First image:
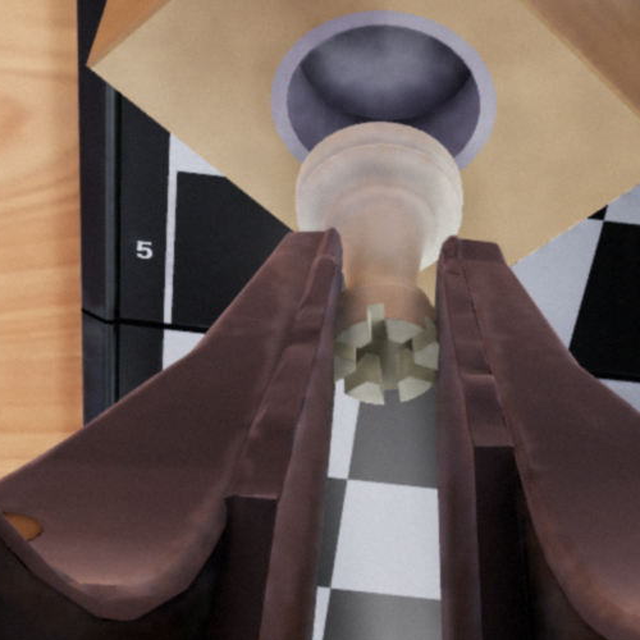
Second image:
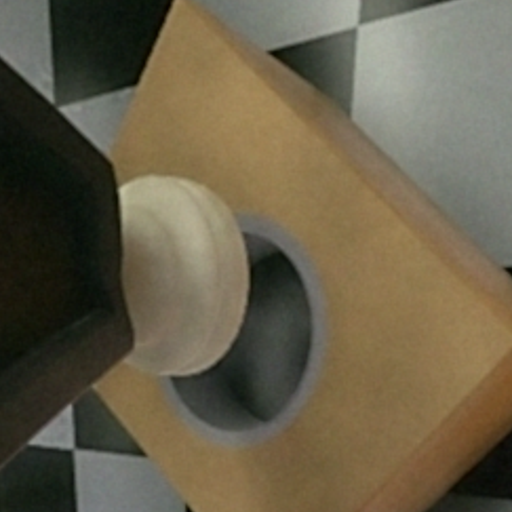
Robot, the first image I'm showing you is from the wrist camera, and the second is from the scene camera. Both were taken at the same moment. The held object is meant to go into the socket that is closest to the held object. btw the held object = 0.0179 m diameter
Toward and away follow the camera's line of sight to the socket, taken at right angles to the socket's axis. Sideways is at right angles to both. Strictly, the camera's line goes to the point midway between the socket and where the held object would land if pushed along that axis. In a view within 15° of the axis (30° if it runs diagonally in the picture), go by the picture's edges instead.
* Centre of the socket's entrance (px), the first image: (383, 106)
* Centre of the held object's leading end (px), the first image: (378, 188)
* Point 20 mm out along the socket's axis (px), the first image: (376, 223)
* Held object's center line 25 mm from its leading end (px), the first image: (383, 345)
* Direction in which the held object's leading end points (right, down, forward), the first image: [-0.02, -0.60, 0.80]
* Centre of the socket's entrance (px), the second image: (231, 336)
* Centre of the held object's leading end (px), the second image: (181, 283)
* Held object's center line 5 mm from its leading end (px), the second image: (147, 279)
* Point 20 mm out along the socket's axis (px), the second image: (107, 323)
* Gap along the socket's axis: 9 mm
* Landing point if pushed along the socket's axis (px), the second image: (229, 292)
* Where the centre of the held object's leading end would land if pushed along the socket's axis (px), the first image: (381, 139)

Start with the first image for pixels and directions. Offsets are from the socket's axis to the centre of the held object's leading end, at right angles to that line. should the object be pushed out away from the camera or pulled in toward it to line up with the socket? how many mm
pulled in toward the camera, 5 mm

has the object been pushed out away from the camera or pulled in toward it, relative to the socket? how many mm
pushed out away from the camera, 5 mm

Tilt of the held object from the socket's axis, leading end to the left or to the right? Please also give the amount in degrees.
Left, 3.0°

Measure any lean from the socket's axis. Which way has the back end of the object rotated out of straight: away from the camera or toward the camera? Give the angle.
Toward the camera, 2.6°

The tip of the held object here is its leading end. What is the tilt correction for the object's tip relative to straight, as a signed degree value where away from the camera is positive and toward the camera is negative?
-2.6°
